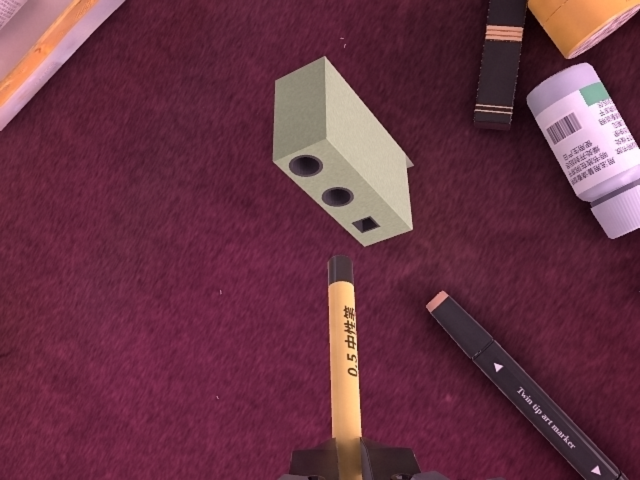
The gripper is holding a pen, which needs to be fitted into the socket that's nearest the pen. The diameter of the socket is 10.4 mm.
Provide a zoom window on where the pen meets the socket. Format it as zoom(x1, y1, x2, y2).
zoom(210, 120, 440, 350)
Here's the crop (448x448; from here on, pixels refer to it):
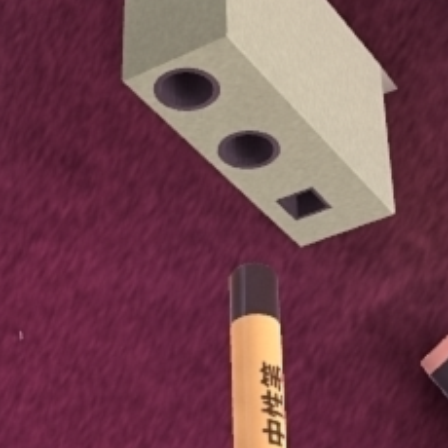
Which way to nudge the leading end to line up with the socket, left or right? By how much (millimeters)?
0 mm
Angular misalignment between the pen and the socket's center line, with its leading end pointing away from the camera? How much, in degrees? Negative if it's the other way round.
+2
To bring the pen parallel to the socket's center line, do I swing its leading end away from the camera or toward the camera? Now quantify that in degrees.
toward, 2°
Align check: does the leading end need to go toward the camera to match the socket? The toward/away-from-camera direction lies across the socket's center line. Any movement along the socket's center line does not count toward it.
no
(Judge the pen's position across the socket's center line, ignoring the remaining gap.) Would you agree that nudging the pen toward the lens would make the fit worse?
Yes
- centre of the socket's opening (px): [248, 150]
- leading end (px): [253, 273]
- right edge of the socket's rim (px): [274, 149]
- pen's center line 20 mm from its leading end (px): [256, 365]
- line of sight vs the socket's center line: 52°
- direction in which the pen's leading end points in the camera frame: [-0.02, -0.81, 0.58]
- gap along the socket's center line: 33 mm
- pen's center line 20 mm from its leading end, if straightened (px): [256, 366]
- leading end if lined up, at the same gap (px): [252, 285]
